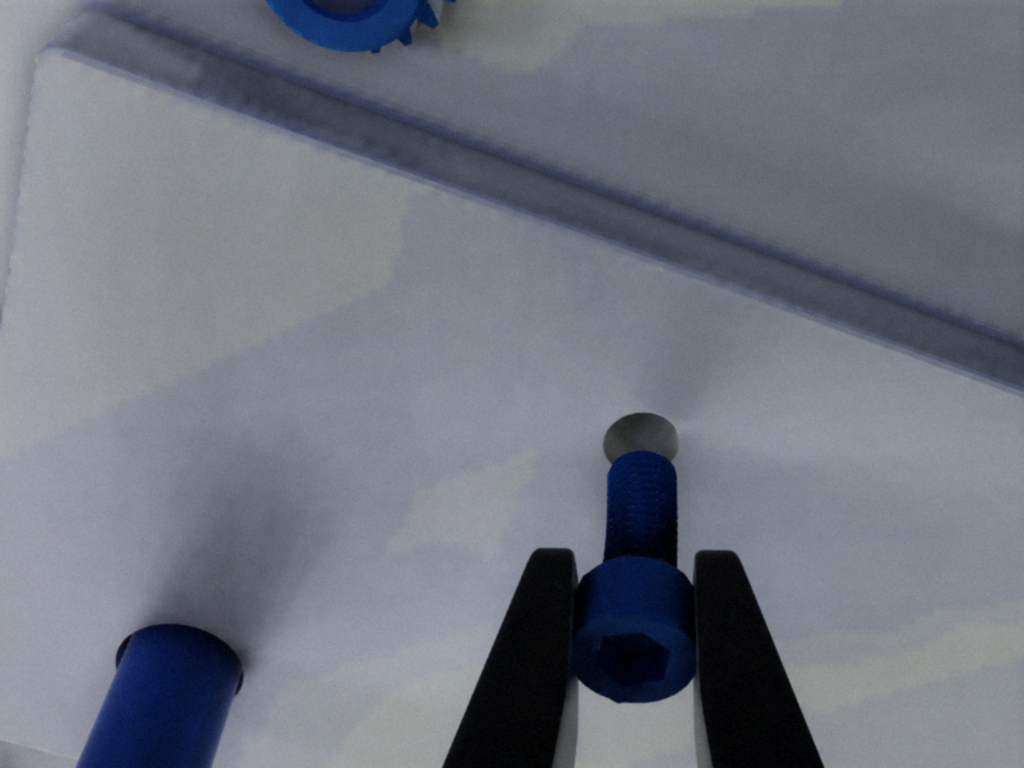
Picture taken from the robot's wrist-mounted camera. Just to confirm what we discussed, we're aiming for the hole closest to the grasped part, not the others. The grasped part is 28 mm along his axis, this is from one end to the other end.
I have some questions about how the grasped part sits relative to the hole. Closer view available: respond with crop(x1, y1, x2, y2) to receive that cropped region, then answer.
crop(470, 400, 780, 710)
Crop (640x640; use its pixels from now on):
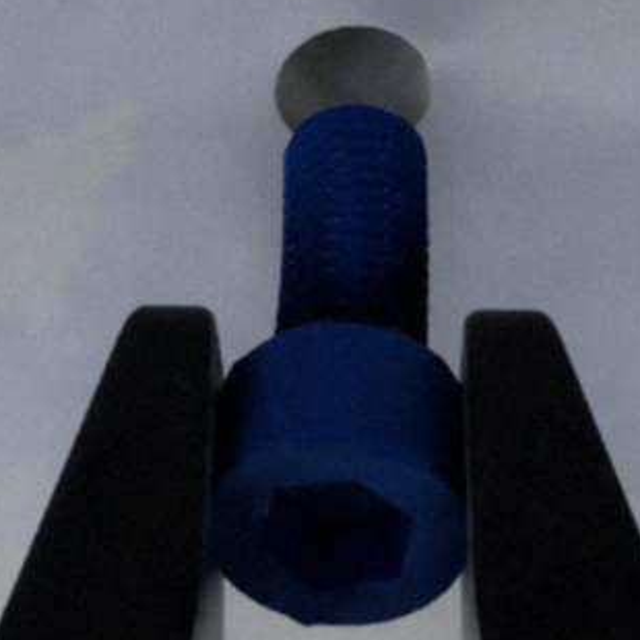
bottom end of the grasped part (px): (355,154)
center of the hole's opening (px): (354,91)
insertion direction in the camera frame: [0.02, -0.54, 0.84]
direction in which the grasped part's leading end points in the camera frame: [0.12, -0.56, 0.82]
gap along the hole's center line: 6.8 mm
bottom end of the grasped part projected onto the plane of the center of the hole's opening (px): (347,82)
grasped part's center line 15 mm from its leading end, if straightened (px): (376,336)
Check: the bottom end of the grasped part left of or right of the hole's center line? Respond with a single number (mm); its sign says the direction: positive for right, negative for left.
-0.3
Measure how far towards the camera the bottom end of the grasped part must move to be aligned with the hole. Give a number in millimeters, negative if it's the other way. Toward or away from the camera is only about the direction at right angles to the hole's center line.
-0.7
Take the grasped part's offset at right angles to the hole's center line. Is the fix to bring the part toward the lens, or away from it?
Away from the lens, 0.7 mm.
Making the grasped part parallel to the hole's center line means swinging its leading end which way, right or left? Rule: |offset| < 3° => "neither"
left
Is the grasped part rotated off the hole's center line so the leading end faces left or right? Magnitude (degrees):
5.5° right
